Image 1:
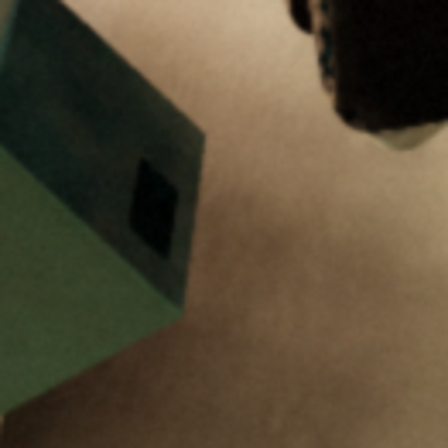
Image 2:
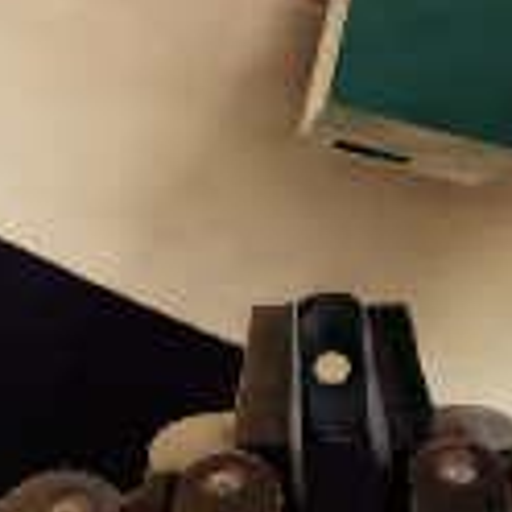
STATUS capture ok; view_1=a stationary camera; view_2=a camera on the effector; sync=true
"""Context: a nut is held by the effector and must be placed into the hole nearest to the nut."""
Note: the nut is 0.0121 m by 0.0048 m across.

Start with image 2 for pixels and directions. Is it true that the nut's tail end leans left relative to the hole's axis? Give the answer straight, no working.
no

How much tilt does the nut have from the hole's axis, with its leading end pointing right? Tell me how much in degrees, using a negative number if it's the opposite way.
-15

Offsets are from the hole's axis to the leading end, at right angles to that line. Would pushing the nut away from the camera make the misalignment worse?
Yes

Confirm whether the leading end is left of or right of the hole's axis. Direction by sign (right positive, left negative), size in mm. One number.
-2.3

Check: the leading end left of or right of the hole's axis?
left

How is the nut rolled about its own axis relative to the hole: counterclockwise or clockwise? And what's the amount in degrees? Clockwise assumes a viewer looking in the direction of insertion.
counterclockwise, 15 degrees

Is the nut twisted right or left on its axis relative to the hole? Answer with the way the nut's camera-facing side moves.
left
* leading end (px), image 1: (358,123)
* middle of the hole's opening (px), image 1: (153,207)
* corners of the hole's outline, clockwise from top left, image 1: (140,154), (178,189), (168,263), (128,226)
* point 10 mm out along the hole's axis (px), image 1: (224,165)
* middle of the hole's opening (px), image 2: (371,153)
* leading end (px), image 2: (328,293)
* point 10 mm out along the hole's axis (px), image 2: (360,208)
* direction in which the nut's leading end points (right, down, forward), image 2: [-0.05, -0.95, 0.32]
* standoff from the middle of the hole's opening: 25.3 mm
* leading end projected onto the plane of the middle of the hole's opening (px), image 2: (358,153)
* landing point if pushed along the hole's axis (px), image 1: (168,233)

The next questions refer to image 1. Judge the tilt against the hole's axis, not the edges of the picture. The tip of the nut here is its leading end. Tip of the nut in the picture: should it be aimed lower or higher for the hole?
higher
